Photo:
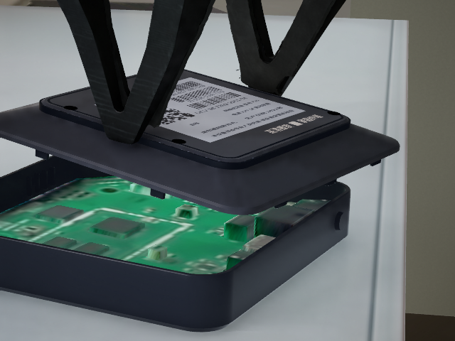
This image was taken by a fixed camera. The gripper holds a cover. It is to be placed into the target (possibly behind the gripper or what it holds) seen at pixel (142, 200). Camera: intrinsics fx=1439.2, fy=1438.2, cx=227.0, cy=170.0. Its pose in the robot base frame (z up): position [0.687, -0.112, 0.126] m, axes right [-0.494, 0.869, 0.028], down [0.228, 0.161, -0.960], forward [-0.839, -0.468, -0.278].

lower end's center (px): (194, 144)
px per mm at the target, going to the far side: 0.9
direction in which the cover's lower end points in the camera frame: [-0.12, 0.94, 0.32]

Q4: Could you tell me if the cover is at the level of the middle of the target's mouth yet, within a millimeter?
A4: no
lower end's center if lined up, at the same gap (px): (143, 154)
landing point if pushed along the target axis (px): (193, 188)

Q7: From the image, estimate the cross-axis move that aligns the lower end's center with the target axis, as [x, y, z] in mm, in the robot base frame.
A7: [20.8, -7.2, 0.0]

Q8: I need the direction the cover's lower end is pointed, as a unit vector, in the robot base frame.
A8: [0.01, -0.10, -1.00]

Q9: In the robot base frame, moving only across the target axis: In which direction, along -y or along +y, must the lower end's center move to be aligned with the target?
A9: -y

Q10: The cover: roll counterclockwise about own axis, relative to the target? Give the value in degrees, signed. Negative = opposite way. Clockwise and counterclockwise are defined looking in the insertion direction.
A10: -7

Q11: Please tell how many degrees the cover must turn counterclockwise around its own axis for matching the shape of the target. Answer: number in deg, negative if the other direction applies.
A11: 7

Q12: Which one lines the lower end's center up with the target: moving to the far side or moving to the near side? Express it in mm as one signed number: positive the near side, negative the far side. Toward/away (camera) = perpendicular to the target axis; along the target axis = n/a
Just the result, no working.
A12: 14.0

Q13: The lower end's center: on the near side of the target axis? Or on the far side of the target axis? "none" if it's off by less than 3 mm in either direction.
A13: far side

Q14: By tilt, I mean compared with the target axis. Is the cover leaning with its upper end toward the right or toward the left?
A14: Its upper end is leaning toward the right.

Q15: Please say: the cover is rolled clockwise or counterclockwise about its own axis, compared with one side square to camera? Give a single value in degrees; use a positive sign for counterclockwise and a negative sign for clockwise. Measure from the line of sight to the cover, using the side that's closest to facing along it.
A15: -33

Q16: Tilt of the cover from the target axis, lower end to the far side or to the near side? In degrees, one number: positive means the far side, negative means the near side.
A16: 3
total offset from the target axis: 22.0 mm
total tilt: 6°
